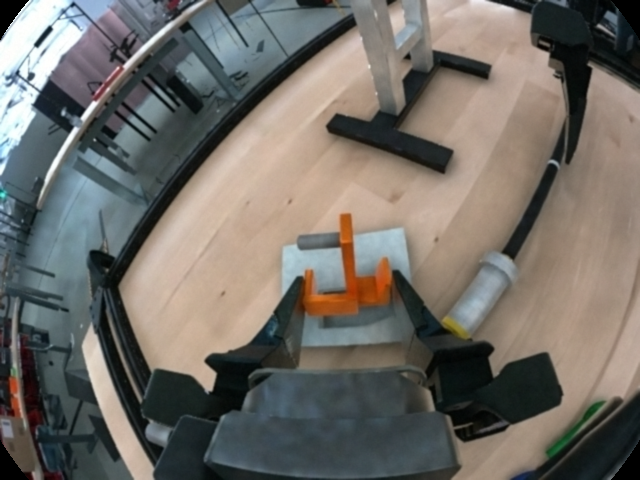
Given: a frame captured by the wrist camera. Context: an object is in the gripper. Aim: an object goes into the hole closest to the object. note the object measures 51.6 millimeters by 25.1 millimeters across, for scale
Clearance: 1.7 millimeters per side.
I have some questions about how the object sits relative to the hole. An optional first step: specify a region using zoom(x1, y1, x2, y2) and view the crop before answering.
zoom(300, 200, 470, 370)
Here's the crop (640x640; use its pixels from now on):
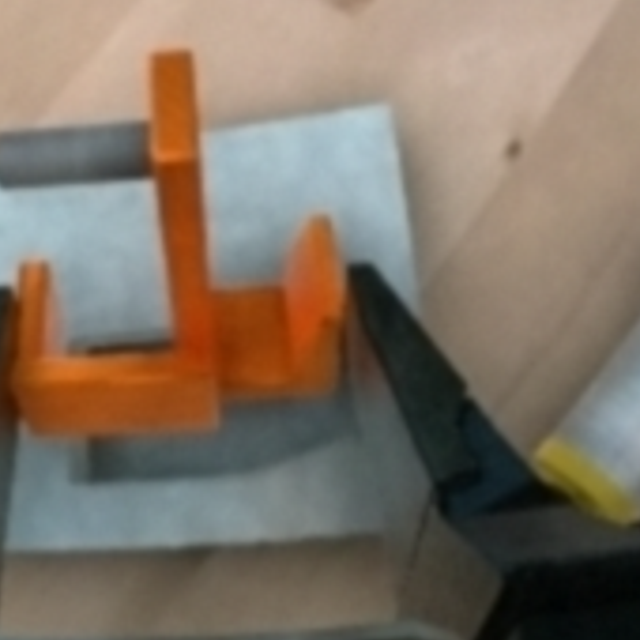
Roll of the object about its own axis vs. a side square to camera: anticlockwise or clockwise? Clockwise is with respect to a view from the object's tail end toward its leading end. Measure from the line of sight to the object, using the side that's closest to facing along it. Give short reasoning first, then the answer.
Across its leading end, its midline runs from [33, 375] to [330, 356]
Square to the camera, that would run from [33, 383] to [328, 348]
So it's rolled about 4° clockwise
=> clockwise
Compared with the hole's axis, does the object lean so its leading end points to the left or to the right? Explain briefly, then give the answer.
Leading end at [181, 367]
50 mm back along its center line: [158, 173]
If it were straight, that would be at [86, 309]
The difference has a component of 64.4 px to the right
At about 7.49 px/mm, that's 64.4 / 7.49 = 8.6 mm
Its tail end leans asin(8.6 / 50) = 10° that way, so its leading end points to the left
=> left
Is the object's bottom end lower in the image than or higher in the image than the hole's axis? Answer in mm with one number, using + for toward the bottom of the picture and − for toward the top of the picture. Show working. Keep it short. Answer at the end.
Leading end at [181, 367], hole at [211, 399]
Gap along the axis ≈ 10.3 mm
Pushed straight in, it lands at [194, 375]
Its miss has a component of 24.7 px toward the top of the picture
Scale that way ≈ 5.42 px/mm
Offset = 24.7 / 5.42 = 4.6 mm
=> -4.6
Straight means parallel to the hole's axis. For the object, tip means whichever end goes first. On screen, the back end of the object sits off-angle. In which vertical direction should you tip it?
Down
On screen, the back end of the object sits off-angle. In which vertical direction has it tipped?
Up
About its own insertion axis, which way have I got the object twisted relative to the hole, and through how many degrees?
Counterclockwise, through 2 degrees.
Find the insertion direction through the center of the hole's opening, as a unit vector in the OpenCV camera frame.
[0.34, 0.35, 0.87]
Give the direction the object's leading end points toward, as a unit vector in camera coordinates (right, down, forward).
[0.14, 0.69, 0.71]
